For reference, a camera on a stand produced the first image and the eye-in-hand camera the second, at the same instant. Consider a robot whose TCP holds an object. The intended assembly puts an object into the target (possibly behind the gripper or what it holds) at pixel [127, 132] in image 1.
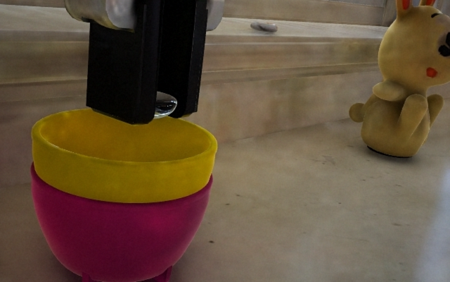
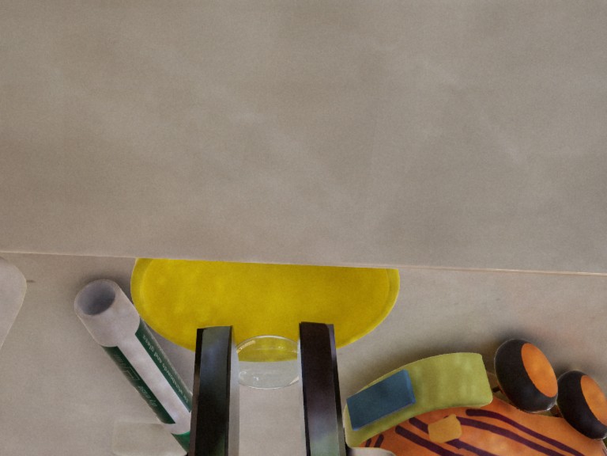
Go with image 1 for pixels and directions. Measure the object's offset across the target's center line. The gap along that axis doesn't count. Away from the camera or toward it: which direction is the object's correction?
Away from the camera.

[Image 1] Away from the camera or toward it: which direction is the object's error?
Toward the camera.

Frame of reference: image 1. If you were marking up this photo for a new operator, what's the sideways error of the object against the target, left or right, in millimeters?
Right, 5.4 mm

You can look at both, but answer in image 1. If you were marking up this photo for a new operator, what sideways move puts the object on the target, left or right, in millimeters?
Left, 5.4 mm

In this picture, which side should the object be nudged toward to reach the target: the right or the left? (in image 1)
It should be nudged toward the left.
